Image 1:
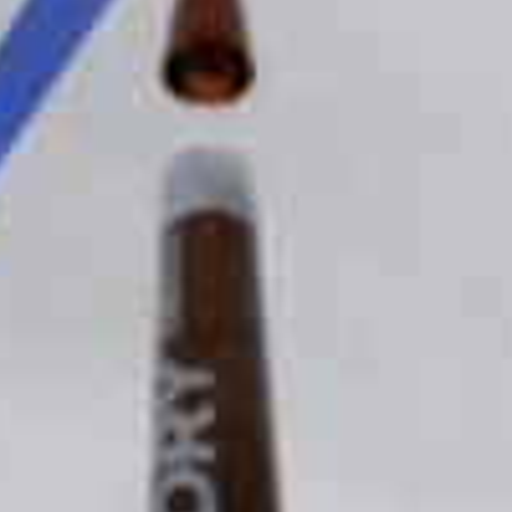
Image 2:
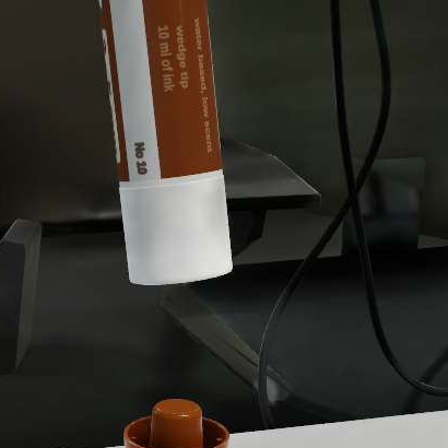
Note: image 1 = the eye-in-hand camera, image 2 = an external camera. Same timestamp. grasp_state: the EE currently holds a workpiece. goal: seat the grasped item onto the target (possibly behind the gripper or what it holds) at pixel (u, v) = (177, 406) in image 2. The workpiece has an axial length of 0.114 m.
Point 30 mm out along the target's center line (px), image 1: [207, 211]

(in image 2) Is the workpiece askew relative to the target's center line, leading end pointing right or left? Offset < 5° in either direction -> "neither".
Right

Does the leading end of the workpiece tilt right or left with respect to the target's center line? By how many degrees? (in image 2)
Right, 7.5°
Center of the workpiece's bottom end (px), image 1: [208, 185]
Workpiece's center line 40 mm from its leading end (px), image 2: [156, 36]
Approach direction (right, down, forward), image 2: [0.01, 0.93, 0.38]
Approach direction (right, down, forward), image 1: [-0.03, -0.74, 0.67]

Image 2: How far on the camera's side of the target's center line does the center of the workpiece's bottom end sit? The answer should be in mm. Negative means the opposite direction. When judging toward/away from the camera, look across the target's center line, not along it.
-0.2
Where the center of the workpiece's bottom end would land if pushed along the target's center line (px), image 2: [177, 405]

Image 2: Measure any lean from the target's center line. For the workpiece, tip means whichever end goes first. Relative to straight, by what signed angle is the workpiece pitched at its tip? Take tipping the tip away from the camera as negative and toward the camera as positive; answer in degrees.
+7.9°
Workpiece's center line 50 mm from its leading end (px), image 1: [213, 405]
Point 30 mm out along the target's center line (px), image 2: [181, 242]
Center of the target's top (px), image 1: [207, 92]
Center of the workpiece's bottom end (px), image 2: [181, 276]
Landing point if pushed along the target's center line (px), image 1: [208, 91]
